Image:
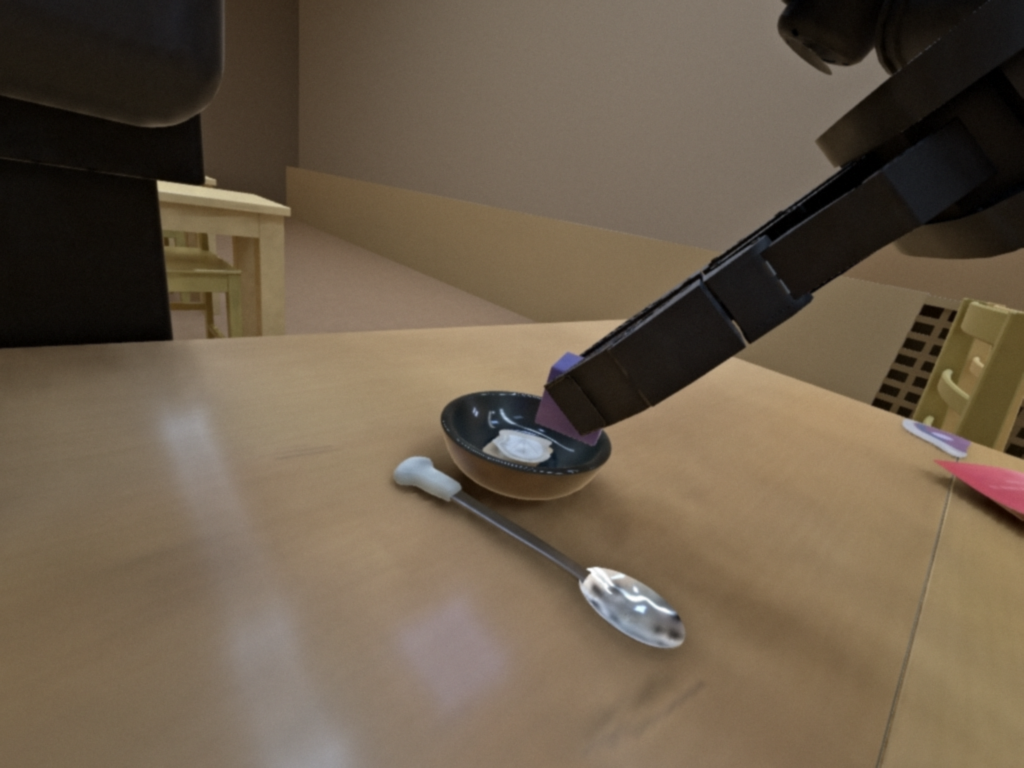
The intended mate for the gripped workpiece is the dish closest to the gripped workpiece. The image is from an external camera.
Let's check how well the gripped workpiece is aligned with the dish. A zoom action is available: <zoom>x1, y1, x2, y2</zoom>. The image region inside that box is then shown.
<zoom>290, 318, 740, 768</zoom>
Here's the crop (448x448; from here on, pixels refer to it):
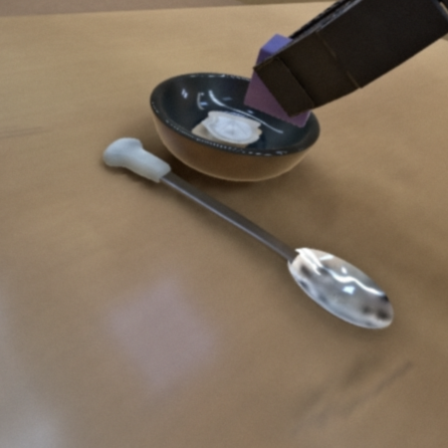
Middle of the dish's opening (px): (235, 106)
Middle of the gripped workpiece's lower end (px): (279, 104)
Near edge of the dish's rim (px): (223, 144)
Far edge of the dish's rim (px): (245, 78)
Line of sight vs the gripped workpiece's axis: 64°
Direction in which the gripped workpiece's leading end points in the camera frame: [-0.24, 0.89, 0.39]
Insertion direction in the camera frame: [-0.18, 0.92, 0.36]
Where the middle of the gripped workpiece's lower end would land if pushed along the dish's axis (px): (270, 140)
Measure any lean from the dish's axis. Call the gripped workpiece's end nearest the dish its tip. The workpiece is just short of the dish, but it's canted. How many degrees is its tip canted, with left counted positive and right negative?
+4°
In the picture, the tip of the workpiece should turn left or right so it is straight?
right
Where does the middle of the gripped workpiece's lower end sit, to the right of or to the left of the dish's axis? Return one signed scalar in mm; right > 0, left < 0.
22
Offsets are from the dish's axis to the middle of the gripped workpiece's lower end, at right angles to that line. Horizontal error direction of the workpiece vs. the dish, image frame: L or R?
R
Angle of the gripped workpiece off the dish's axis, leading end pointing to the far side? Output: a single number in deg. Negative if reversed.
1
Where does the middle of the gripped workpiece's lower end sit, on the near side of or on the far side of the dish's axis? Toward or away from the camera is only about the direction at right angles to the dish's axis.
Near side
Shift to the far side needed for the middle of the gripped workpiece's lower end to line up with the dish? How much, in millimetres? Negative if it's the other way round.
28
